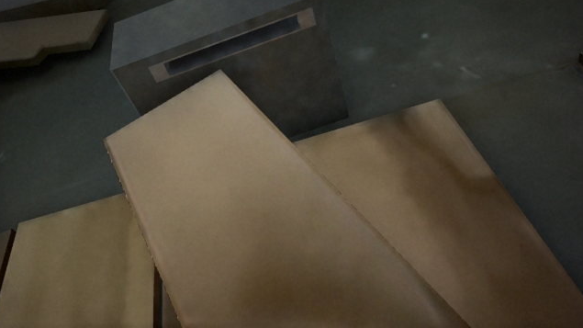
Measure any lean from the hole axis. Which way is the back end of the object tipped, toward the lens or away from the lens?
Toward the lens
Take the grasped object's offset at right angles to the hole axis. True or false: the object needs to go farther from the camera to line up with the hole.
False
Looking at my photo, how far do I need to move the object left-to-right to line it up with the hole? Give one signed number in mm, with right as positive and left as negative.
+29.8 mm
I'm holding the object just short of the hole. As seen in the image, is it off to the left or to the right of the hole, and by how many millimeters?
To the left, 29.8 mm
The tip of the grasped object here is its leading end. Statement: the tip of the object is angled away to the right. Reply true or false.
false
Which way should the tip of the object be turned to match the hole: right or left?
Right
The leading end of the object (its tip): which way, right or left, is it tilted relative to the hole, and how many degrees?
Left, 18°
